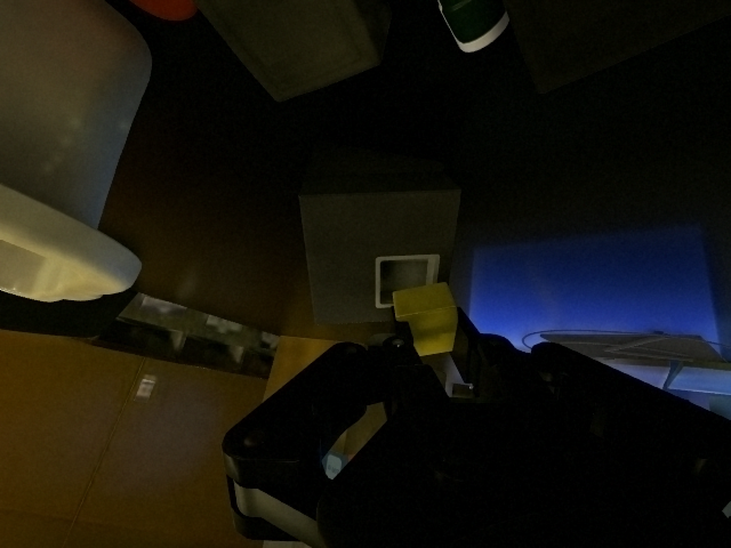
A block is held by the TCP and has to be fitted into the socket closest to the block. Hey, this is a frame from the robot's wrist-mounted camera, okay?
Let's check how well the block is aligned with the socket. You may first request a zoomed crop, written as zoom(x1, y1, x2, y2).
zoom(360, 250, 500, 390)
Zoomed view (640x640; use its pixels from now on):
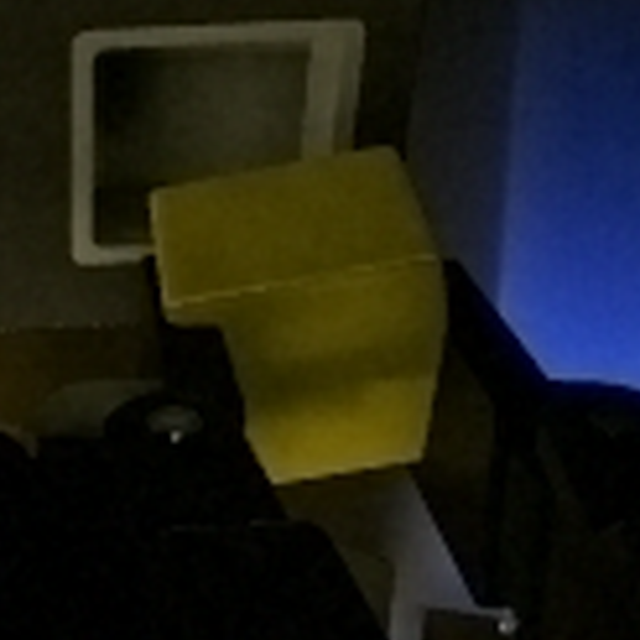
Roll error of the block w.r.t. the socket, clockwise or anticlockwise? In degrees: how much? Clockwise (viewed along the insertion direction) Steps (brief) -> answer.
Across its leading end, its midline runs from [166, 280] to [406, 236]
Matched to the socket, that would run from [165, 260] to [405, 256]
So it's rolled about 12° anticlockwise
Final answer: 12 degrees anticlockwise
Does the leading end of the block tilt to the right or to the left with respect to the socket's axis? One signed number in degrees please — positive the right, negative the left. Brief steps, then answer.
Leading end at [285, 258]
20 mm back along its center line: [315, 373]
If it were straight, that would be at [326, 374]
The difference has a component of 9.8 px to the left
At about 9.63 px/mm, that's 9.8 / 9.63 = 1.0 mm
Its rear end leans asin(1.0 / 20) = 3° that way, so its leading end points to the right
Final answer: 3
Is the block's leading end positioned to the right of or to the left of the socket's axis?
Right
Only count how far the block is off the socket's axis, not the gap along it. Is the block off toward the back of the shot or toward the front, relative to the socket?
Toward the back
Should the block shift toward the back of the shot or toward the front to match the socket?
Toward the front
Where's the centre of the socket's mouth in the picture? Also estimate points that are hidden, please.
[212, 147]
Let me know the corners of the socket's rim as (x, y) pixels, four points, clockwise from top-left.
[93, 49], [343, 37], [321, 236], [91, 248]
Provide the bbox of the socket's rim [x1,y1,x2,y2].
[91, 37, 343, 248]
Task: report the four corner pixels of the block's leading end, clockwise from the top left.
[146, 185], [395, 138], [416, 326], [186, 367]
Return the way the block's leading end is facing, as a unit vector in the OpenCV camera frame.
[-0.01, -0.51, 0.86]
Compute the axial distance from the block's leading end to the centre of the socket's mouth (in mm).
10.1
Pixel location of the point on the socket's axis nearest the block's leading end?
[228, 195]
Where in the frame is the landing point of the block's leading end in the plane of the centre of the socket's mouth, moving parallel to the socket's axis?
[267, 208]
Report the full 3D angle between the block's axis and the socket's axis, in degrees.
3
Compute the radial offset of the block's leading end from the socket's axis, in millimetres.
11.8
